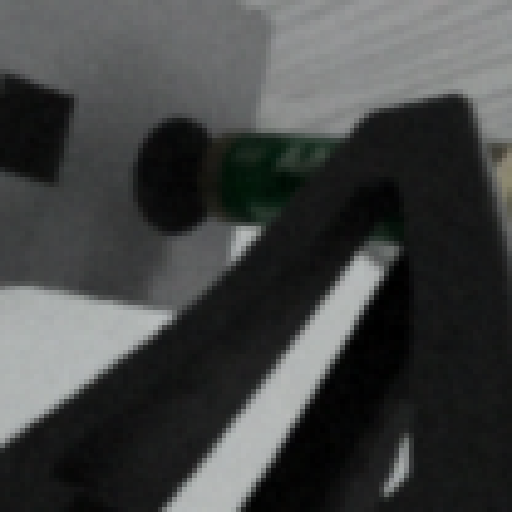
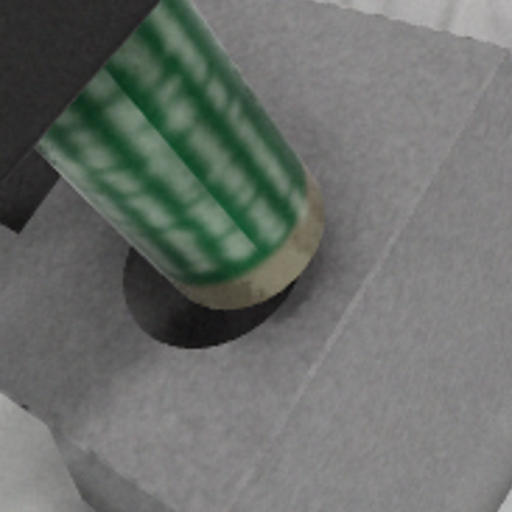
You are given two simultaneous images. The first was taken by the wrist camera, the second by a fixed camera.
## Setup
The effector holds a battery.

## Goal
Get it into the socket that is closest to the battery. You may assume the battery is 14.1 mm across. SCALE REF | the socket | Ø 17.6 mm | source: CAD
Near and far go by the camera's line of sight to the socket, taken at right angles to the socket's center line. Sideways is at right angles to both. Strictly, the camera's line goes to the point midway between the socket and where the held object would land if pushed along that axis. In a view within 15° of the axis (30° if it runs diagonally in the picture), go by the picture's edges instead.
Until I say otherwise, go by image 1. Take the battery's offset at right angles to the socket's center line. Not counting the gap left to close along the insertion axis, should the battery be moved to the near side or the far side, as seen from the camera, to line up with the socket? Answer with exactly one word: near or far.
near
